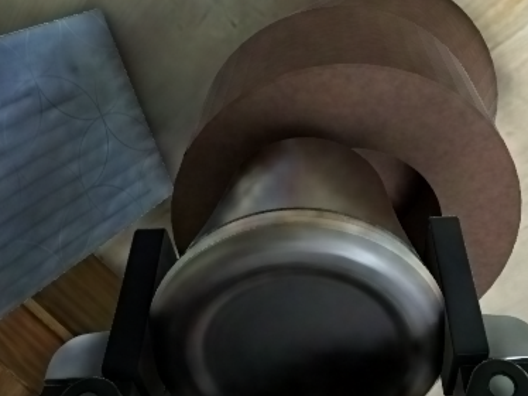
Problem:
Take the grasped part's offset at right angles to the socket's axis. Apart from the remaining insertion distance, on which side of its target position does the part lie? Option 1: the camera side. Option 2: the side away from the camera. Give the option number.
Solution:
1
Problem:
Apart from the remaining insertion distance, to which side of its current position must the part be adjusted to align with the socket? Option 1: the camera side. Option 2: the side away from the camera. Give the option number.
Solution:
2
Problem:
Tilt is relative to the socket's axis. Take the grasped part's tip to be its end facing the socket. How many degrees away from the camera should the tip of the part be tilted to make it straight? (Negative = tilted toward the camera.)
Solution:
-3°
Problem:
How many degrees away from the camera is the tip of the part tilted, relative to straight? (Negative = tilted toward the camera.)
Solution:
3°
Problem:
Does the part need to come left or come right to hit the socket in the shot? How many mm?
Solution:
Right, 13 mm
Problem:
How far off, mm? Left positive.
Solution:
13 mm
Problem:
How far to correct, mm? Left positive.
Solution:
-13 mm
